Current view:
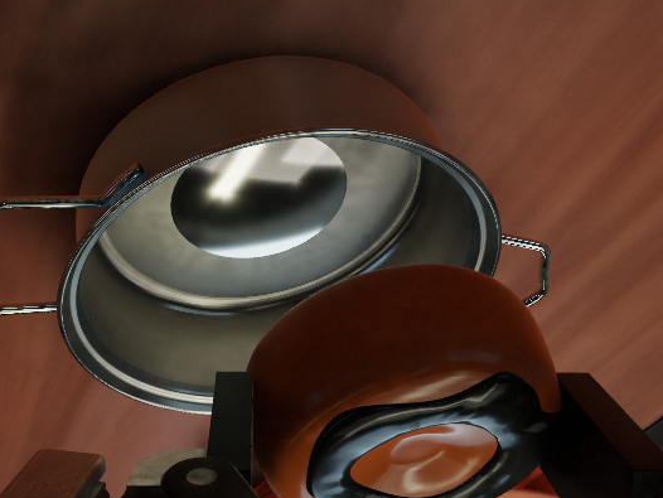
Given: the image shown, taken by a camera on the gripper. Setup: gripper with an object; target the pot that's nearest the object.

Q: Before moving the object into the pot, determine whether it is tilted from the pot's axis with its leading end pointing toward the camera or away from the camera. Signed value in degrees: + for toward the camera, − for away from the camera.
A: -4
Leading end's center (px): (383, 354)
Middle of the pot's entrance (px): (284, 300)
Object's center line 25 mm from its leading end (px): (418, 461)
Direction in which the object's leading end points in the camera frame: [-0.16, -0.73, 0.67]
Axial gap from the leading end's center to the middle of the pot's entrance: 20 mm
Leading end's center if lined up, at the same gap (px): (304, 377)
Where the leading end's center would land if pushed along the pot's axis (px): (358, 278)
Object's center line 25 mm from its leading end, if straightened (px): (418, 464)
